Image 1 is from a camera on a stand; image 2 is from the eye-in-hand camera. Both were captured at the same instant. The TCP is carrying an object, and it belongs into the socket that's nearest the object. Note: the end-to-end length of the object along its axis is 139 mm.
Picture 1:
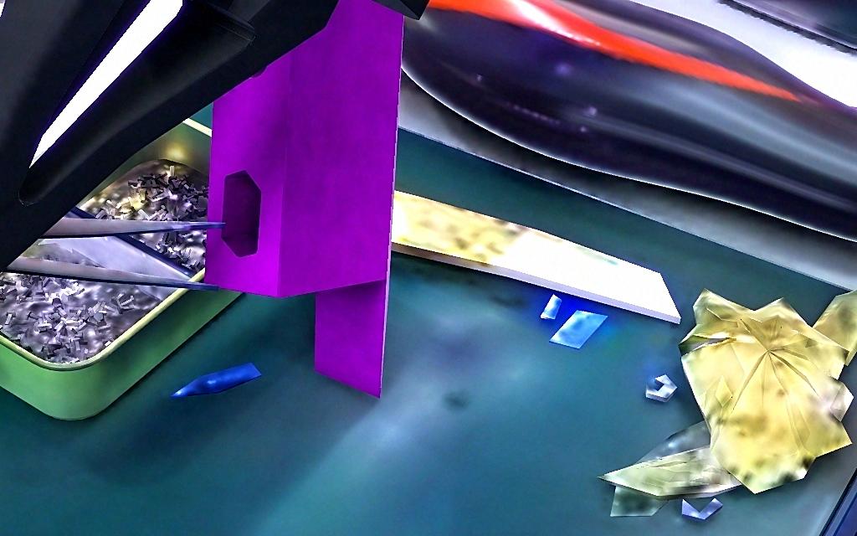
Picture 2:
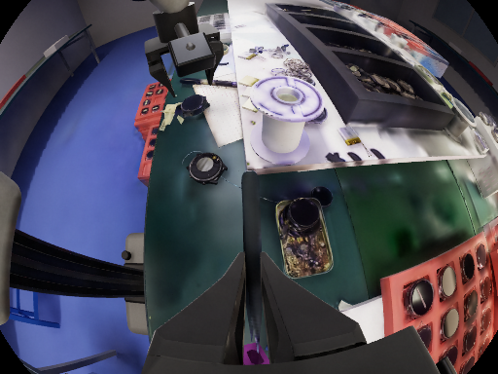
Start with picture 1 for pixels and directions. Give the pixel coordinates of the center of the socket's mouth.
(241, 213)
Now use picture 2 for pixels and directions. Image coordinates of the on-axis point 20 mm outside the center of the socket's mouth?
(255, 341)
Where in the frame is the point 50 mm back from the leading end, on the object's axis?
(253, 306)
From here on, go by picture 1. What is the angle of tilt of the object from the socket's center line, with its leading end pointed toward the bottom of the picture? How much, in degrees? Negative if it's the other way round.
6
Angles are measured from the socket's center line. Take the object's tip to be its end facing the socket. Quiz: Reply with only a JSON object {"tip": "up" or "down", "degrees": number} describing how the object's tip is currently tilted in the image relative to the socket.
{"tip": "down", "degrees": 6}
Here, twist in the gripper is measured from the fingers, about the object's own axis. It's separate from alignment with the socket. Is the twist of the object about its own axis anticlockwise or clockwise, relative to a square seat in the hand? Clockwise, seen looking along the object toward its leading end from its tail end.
anticlockwise
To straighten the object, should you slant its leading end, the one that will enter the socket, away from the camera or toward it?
toward
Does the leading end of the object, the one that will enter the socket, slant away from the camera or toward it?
away
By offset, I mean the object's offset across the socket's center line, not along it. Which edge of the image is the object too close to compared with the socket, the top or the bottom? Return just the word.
bottom
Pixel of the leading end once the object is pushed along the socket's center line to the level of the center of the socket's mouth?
(227, 256)
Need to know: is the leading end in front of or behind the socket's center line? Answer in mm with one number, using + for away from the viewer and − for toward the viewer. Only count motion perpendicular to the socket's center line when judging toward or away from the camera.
5
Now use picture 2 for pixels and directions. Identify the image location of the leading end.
(254, 346)
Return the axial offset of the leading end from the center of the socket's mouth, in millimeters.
2 mm
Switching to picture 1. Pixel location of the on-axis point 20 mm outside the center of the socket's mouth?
(183, 219)
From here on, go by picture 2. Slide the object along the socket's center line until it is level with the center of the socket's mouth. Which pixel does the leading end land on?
(254, 348)
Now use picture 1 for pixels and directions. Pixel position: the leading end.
(221, 256)
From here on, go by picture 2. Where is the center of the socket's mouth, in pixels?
(255, 357)
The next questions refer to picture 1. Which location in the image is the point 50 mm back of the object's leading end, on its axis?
(76, 248)
